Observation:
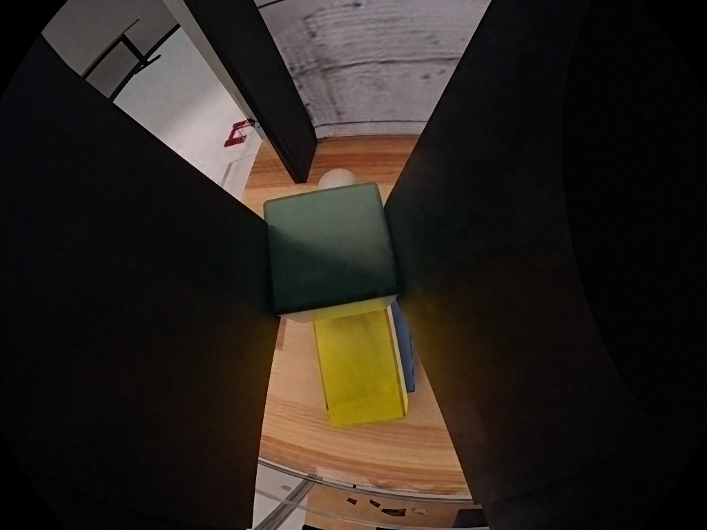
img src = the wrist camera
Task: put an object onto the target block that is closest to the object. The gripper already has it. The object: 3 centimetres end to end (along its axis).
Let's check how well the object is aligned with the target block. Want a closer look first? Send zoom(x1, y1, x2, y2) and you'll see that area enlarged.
zoom(90, 100, 520, 530)
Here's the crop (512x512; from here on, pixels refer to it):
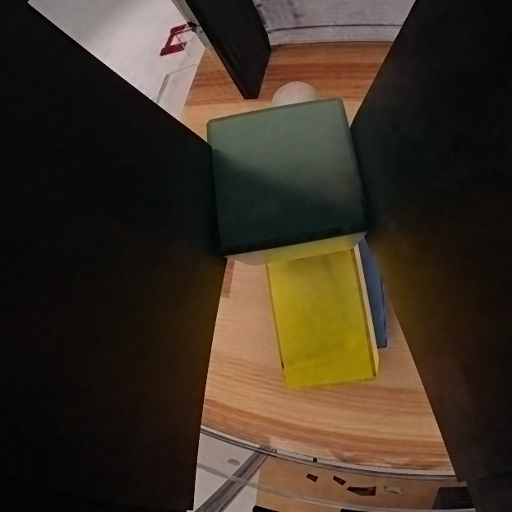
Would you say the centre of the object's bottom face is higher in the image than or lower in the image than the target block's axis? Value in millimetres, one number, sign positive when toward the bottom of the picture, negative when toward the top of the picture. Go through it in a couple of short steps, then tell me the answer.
Leading end at (294, 206), target block at (314, 294)
Gap along the axis ≈ 14.2 mm
Pushed straight on, it lands at (306, 217)
Its miss has a component of 76.8 px toward the top of the picture
Scale that way ≈ 3.18 px/mm
Offset = 76.8 / 3.18 = 24.2 mm
Final answer: -24.2
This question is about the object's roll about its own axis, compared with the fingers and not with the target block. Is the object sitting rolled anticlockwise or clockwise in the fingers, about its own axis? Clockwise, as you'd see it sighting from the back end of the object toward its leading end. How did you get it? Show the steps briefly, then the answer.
Across its leading end, its midline runs from (243, 215) to (346, 197)
Square in the fingers, that would run from (242, 213) to (346, 199)
So it's rolled about 2° anticlockwise
Final answer: Anticlockwise
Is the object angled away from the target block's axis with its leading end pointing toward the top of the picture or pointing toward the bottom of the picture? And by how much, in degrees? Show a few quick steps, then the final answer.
Leading end at (294, 206)
20 mm back along its center line: (287, 184)
If it were straight, that would be at (270, 183)
The difference has a component of 2.2 px toward the bottom of the picture
At about 4.32 px/mm, that's 2.2 / 4.32 = 0.5 mm
Its back end leans asin(0.5 / 20) = 1° that way, so its leading end points toward the top of the picture
Final answer: 1° up
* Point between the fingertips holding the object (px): (283, 170)
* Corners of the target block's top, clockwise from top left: (257, 211), (342, 192), (378, 380), (284, 391)
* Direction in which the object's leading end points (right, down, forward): [0.01, 0.27, 0.96]
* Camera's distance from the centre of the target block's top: 9.9 cm
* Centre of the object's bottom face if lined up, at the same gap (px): (302, 294)
